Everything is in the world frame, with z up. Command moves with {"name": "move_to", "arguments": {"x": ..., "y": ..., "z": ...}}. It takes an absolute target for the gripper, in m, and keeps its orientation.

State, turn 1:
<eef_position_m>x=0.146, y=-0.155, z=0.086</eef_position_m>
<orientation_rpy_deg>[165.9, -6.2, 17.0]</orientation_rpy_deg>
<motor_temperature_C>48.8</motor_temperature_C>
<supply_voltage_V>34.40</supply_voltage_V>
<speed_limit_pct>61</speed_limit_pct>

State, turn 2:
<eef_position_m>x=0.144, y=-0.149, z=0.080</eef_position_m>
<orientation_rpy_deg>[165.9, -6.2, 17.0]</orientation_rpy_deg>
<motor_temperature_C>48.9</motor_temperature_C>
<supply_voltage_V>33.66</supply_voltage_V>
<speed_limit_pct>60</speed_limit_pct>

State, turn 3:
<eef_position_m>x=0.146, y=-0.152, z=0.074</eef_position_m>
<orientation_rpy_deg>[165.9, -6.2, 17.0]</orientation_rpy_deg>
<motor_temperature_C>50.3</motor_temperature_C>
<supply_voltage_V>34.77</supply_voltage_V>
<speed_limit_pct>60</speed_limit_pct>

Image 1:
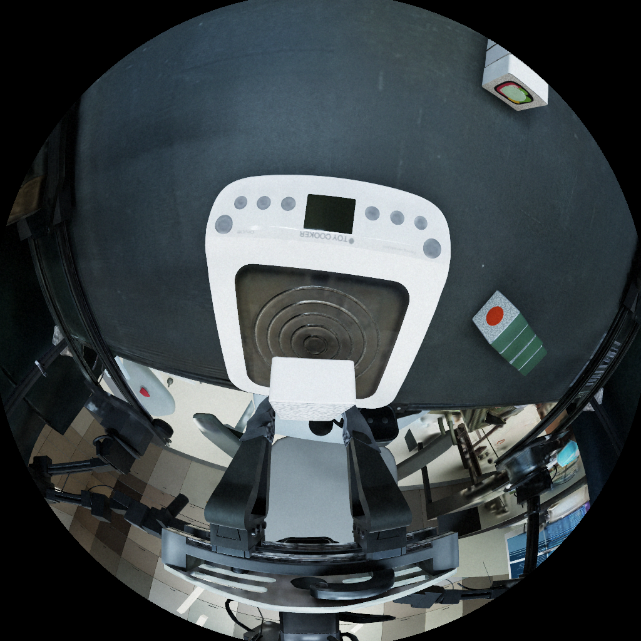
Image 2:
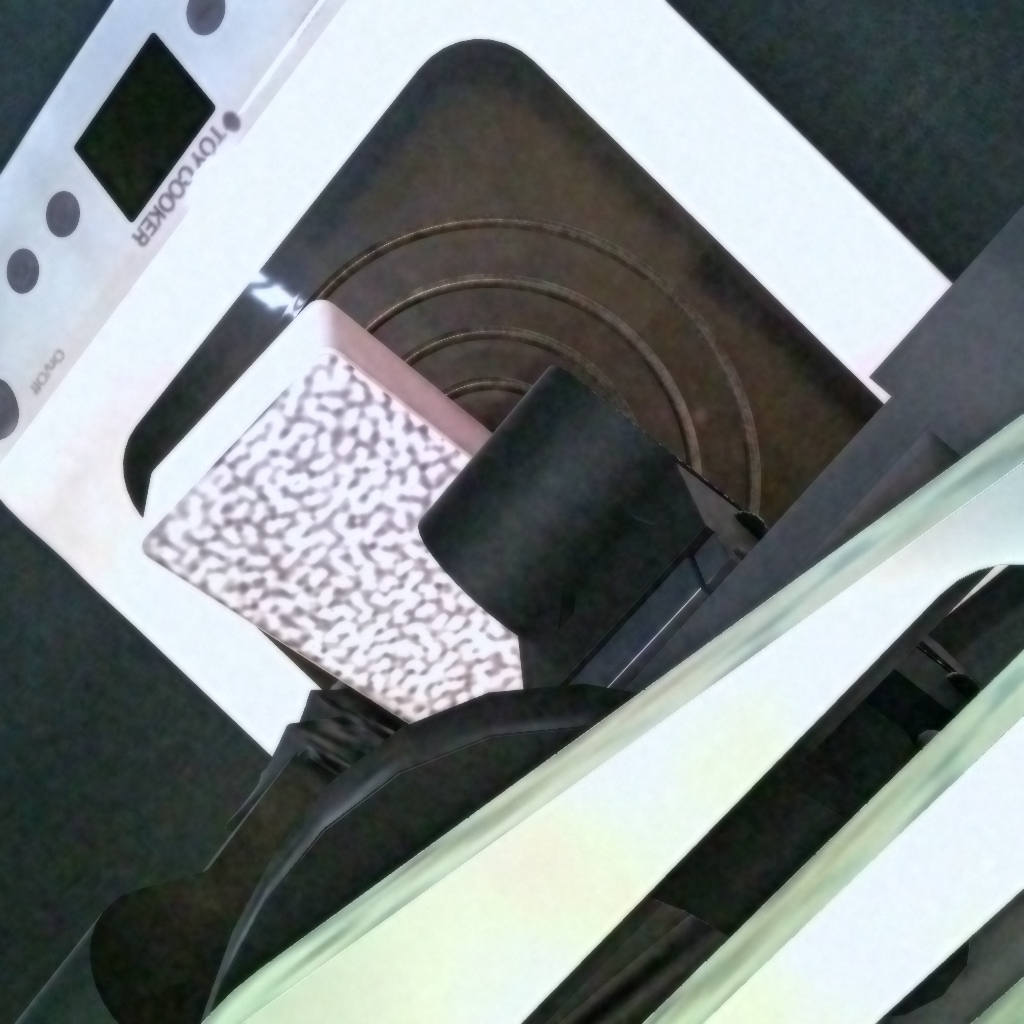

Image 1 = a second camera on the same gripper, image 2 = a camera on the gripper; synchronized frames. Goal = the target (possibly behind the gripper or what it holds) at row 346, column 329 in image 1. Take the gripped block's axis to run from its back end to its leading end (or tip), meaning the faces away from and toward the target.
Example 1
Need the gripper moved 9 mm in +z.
{"name": "move_to", "arguments": {"x": 0.146, "y": -0.152, "z": 0.083}}
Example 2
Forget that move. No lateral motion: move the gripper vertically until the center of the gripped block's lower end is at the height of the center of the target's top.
{"name": "move_to", "arguments": {"x": 0.146, "y": -0.152, "z": 0.039}}
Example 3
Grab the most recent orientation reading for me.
[165.9, -6.2, 17.0]
